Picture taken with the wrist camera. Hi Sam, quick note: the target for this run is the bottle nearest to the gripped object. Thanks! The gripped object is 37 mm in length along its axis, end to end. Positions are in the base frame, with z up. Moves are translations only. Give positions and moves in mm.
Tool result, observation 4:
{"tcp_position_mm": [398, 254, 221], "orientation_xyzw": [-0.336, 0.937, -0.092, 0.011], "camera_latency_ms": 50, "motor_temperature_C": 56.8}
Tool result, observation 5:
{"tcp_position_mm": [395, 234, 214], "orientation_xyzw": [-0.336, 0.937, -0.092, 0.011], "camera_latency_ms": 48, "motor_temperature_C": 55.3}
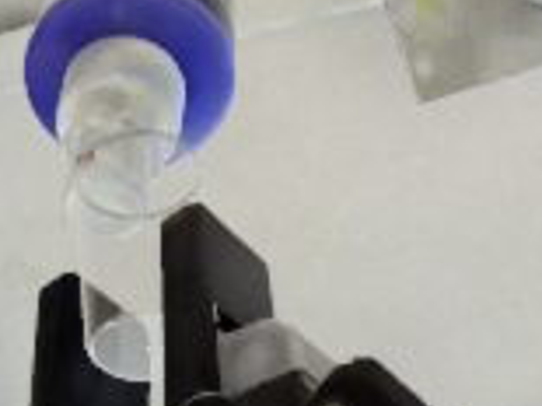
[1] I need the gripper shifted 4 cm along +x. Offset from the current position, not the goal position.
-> [40, 0, 0]
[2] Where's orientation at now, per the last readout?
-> [-0.336, 0.937, -0.092, 0.011]
